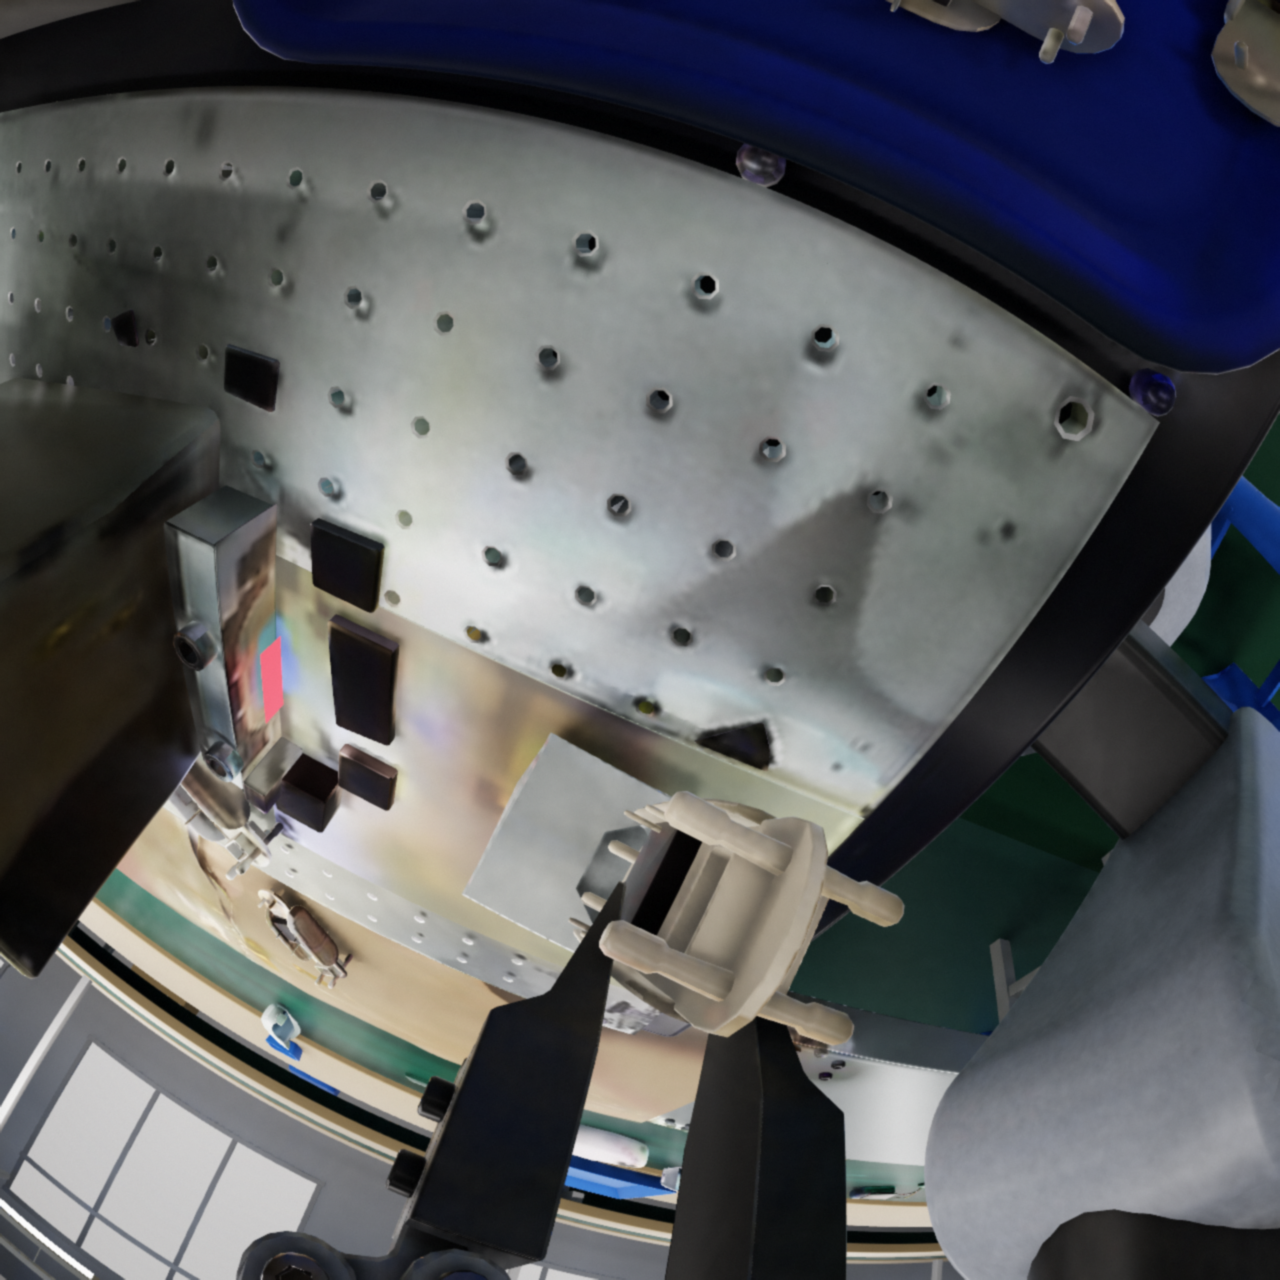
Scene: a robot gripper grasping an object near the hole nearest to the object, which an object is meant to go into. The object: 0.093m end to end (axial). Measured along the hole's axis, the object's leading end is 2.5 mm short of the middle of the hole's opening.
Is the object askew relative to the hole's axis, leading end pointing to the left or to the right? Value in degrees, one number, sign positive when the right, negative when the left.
0

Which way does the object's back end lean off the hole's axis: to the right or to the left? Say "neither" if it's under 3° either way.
neither
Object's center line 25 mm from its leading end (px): [647, 893]

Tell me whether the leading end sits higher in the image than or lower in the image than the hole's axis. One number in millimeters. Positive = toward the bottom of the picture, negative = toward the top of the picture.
1.9
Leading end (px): [624, 885]
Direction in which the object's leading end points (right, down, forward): [-0.21, 0.31, 0.93]
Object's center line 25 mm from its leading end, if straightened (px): [647, 892]

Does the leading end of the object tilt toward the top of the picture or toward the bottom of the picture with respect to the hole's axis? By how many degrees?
0°
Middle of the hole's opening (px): [624, 877]
